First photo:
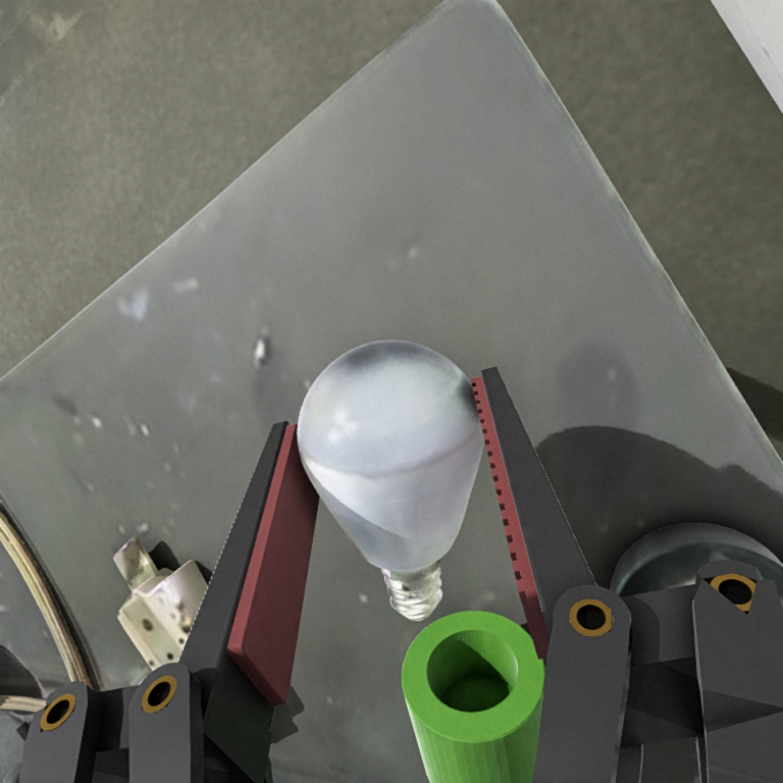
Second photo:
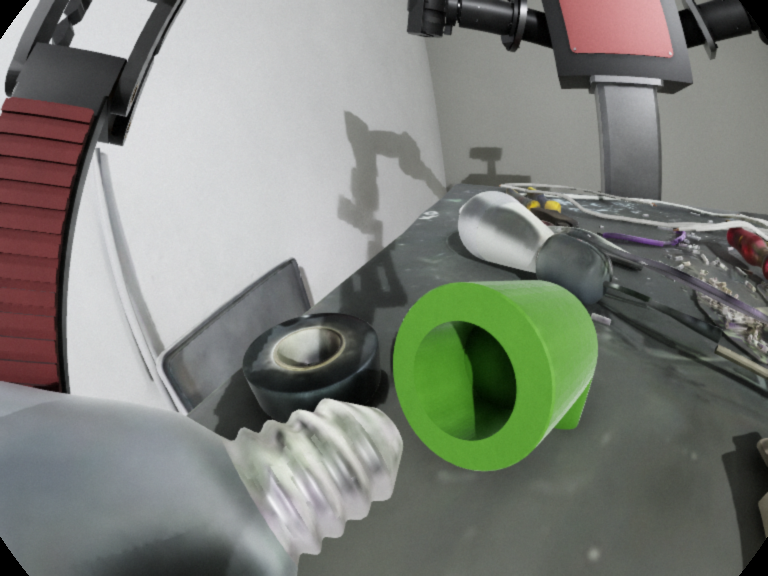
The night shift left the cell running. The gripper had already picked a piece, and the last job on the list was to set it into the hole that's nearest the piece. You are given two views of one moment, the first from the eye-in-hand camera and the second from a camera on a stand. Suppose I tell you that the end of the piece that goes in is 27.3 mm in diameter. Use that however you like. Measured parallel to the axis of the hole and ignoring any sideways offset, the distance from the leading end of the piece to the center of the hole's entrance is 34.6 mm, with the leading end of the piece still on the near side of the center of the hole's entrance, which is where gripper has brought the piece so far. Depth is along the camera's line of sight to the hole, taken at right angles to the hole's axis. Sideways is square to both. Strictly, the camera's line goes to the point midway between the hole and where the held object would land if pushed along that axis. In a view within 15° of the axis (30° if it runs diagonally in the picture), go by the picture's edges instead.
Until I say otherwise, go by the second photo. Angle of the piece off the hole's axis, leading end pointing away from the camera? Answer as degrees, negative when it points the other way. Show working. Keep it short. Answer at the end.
If it were straight, the piece would be seen about 54° from end-on
It's seen about 63° from end-on
Its tail end leans 63 - 54 = 9° away from the camera, so its leading end points toward the camera
Final answer: -9
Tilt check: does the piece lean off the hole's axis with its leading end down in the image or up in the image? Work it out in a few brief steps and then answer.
Leading end at (389,428)
20 mm back along its center line: (263,497)
If it were straight, that would be at (255,472)
The difference has a component of 27.9 px down in the image
At about 8.33 px/mm, that's 27.9 / 8.33 = 3.3 mm
Its tail end leans asin(3.3 / 20) = 9° that way, so its leading end points up in the image
Final answer: up
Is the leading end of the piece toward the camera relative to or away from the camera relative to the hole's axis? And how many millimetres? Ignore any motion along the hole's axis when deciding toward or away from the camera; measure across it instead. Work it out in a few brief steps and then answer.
The second photo: leading end at (389,428), hole at (459,382)
The first photo: leading end at (419,615), hole at (471,668)
Let g be the gap along the axis, d the offset away from the second photo's camera, and s the offset downward in the second photo
s ≈ 2.8 mm
In the second photo it looks 11.6 mm out along the axis: 0.64 g + 0.77 d - 0.02 s = 11.6
In the first photo it looks -13.1 mm across the axis (right is positive): 0.87 d - 0.49 s = -13.1
Solving: g = 34.4 mm, d = -13.5 mm
Final answer: 13.5 mm toward
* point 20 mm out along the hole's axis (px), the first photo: (463,628)
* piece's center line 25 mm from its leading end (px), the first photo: (407,544)
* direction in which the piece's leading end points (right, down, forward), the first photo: [0.15, 0.96, 0.24]
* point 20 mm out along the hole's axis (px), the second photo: (401,406)
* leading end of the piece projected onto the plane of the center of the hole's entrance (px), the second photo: (505,373)
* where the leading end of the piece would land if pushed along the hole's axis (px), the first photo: (436,685)
